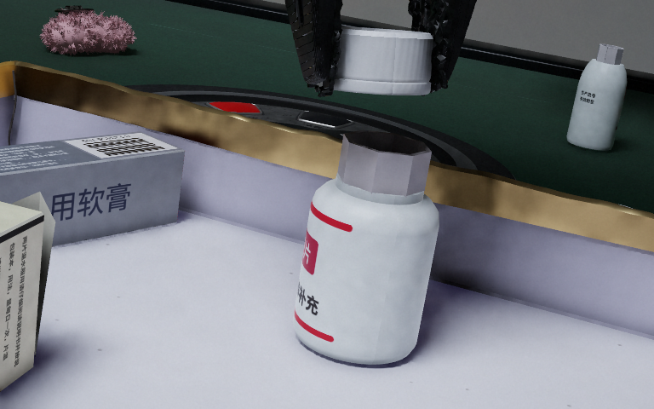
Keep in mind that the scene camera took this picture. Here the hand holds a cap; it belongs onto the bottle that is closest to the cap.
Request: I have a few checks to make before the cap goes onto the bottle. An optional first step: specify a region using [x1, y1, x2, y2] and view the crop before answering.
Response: [230, 0, 450, 220]
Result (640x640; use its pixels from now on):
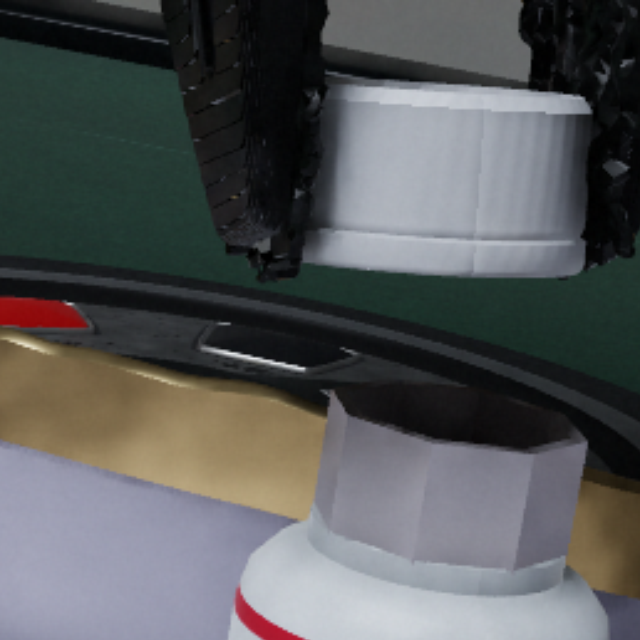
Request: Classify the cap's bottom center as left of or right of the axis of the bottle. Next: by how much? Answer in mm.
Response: Left, 6.2 mm
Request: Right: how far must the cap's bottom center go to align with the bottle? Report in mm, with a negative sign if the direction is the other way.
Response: 6.2
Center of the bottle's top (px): [458, 414]
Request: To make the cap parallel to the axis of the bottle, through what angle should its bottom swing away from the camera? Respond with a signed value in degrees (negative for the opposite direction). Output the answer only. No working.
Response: 6
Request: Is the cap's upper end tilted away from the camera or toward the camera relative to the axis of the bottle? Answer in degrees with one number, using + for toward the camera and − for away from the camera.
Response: -6
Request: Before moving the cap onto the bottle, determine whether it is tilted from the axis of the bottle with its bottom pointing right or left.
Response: Right
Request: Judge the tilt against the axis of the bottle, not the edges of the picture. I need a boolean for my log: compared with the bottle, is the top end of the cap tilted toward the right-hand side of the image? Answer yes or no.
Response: no
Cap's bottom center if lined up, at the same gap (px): [486, 256]
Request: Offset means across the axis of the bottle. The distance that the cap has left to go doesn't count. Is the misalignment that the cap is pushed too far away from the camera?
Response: No
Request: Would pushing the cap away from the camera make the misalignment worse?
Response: No
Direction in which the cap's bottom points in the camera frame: [-0.06, 0.98, 0.19]
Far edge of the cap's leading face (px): [421, 247]
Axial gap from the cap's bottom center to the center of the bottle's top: 15.1 mm
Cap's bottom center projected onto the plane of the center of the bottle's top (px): [389, 421]
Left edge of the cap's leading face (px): [249, 248]
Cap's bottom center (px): [416, 259]
